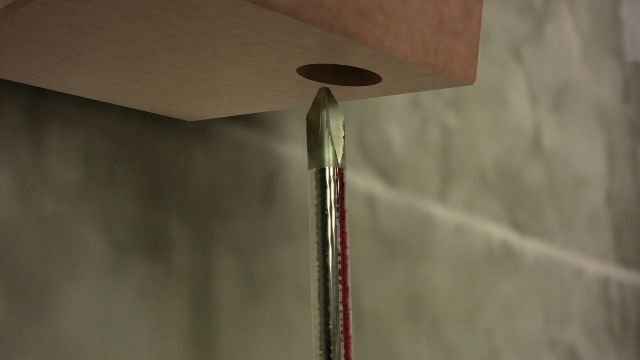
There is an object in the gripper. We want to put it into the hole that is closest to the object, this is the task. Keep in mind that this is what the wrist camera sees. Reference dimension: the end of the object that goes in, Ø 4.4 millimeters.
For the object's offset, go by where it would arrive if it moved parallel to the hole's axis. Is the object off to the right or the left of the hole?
It's off to the left.
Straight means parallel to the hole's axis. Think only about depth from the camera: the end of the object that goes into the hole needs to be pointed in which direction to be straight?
Toward the camera
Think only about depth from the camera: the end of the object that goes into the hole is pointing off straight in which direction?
Away from the camera
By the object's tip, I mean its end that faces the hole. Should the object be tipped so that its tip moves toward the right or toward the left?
Its tip should move toward the right.
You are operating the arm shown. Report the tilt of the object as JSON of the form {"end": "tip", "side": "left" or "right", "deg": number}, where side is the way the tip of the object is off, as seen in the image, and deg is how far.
{"end": "tip", "side": "left", "deg": 8.1}
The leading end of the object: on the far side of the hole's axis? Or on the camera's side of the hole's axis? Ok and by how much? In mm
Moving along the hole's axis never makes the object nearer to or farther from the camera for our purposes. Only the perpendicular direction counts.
2.0 mm to the far side
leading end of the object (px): (324, 87)
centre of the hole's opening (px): (339, 75)
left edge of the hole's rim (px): (295, 70)
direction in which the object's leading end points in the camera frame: [-0.03, -0.99, 0.16]
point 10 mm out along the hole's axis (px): (329, 162)
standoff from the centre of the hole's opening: 1.1 mm
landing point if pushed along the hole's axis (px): (325, 78)
